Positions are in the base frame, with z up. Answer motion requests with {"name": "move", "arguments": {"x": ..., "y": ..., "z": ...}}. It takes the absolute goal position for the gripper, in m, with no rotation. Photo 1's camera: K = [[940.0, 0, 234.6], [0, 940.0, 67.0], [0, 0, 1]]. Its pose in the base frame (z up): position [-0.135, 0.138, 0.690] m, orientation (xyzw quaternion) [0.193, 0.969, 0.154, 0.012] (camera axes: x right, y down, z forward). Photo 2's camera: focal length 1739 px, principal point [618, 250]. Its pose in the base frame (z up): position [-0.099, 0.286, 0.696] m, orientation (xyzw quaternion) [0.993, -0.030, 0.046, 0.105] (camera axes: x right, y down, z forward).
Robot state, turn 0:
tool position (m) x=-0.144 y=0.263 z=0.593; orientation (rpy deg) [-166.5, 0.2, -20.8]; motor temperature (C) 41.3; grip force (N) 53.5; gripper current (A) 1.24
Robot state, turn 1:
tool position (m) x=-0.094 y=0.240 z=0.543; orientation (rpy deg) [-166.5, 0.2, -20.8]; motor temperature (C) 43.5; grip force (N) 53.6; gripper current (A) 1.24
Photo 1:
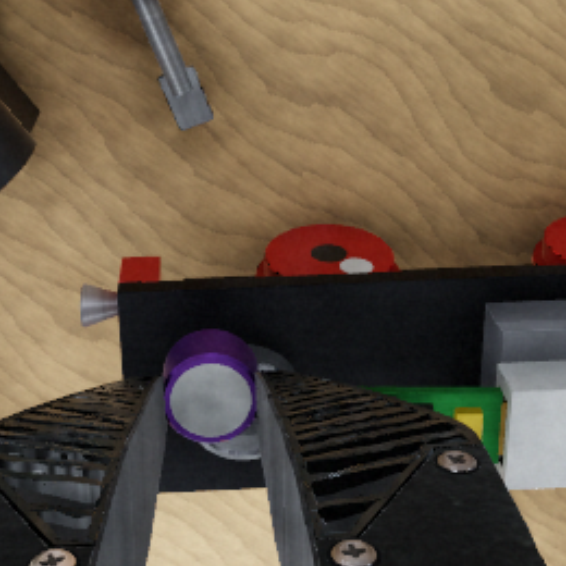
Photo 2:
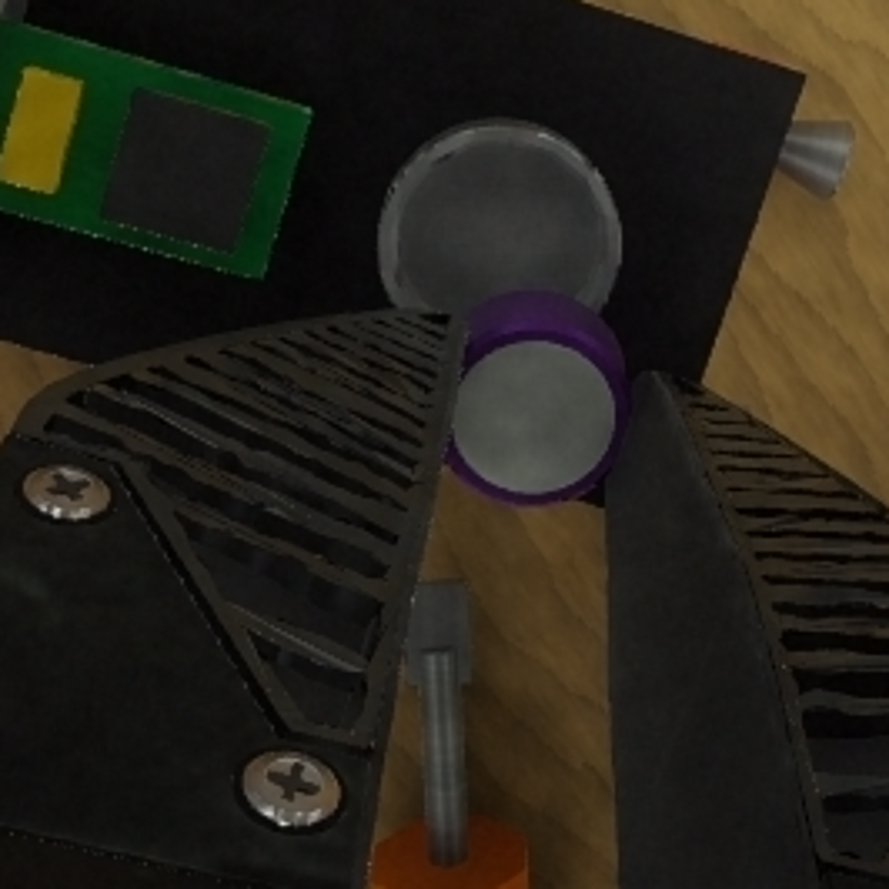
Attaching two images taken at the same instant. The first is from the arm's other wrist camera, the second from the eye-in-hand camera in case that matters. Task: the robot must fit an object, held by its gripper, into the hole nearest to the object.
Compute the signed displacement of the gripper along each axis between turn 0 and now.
x=0.050 y=-0.023 z=-0.050

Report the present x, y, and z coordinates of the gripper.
x=-0.094 y=0.240 z=0.543

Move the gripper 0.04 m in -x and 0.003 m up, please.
{"name": "move", "arguments": {"x": -0.134, "y": 0.240, "z": 0.546}}

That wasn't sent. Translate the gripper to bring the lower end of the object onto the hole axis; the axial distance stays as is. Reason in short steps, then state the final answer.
Now at x=-0.094 y=0.240 z=0.543
Move by x=-0.002 y=0.012 z=0.000
x: -0.094 - 0.002 = -0.096
y: 0.240 + 0.012 = 0.252
z: 0.543 + 0.000 = 0.543
Answer: {"name": "move", "arguments": {"x": -0.096, "y": 0.252, "z": 0.543}}
